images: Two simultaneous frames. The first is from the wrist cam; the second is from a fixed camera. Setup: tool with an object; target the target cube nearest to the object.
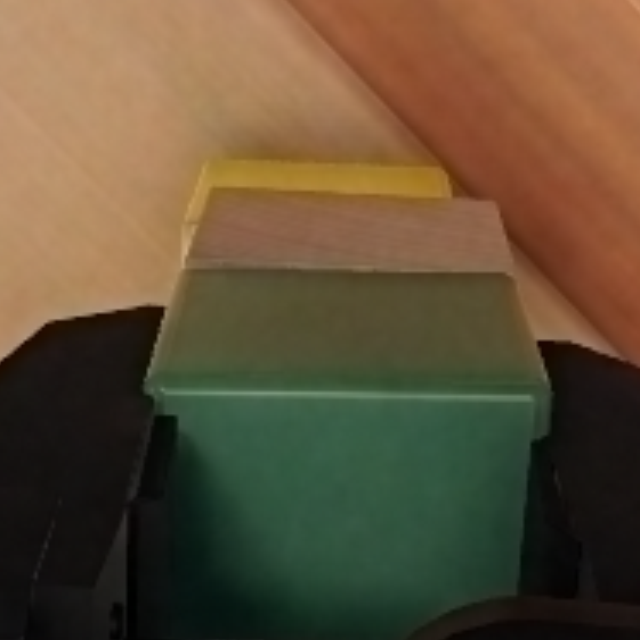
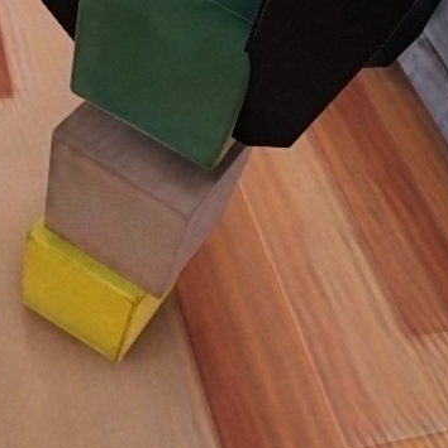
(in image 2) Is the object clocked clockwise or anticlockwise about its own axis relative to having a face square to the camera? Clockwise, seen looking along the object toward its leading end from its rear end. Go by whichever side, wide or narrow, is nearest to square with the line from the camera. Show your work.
Across its leading end, its midline runs from (110, 48) to (248, 124)
Square to the camera, that would run from (100, 63) to (255, 108)
So it's rolled about 18° clockwise
=> Clockwise
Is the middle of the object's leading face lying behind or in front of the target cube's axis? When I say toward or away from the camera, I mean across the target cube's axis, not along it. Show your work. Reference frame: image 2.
Image 2: leading end at (178, 86), target cube at (162, 126)
Image 1: leading end at (344, 427), target cube at (344, 421)
Let g be the gap along the axis, d the offset away from image 2's camera, and s the offset to the right in image 2
s ≈ 0.9 mm
In image 2 it looks 7.5 mm out along the axis: 0.72 g + 0.7 d = 7.5
In image 1 it looks 0.5 mm out along the axis: 0.35 g - 0.89 d - 0.3 s = 0.5
Solving: g = 8.1 mm, d = 2.3 mm
=> Behind
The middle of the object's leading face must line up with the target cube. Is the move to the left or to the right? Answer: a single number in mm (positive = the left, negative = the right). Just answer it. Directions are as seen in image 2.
0.9
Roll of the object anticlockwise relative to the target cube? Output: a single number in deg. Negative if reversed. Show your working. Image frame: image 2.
Across its leading end, its midline runs from (110, 48) to (248, 124)
Matched to the target cube, that would run from (111, 47) to (247, 126)
So it's rolled about 2° anticlockwise
=> 2
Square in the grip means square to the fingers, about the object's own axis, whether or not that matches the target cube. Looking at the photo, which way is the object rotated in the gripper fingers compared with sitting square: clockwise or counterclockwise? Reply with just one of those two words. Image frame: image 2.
counterclockwise
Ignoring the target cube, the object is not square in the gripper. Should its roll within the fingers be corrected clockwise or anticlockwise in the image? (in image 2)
Clockwise
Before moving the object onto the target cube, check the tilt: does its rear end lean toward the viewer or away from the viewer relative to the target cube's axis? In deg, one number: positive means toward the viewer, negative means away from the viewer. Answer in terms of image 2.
1
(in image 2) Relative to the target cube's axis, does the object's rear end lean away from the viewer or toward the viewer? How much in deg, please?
Toward, 1°
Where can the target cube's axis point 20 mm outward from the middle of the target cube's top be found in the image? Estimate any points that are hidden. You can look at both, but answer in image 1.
(341, 508)
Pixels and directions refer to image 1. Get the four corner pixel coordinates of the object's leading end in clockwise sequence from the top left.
(175, 263), (519, 269), (504, 581), (178, 579)
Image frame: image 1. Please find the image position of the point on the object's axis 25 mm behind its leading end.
(345, 551)
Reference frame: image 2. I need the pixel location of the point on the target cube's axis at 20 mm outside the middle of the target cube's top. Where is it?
(186, 38)
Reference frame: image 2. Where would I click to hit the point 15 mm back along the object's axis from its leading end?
(198, 15)
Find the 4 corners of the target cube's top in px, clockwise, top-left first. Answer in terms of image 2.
(50, 129), (136, 50), (265, 122), (191, 215)
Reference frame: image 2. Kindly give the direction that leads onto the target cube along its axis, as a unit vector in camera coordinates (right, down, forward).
[-0.15, 0.53, 0.83]
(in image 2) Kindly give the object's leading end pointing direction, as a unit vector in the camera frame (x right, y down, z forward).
[-0.16, 0.52, 0.84]
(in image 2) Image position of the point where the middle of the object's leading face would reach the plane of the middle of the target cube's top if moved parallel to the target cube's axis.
(169, 119)
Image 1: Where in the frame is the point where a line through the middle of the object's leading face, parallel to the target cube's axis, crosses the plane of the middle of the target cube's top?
(345, 395)
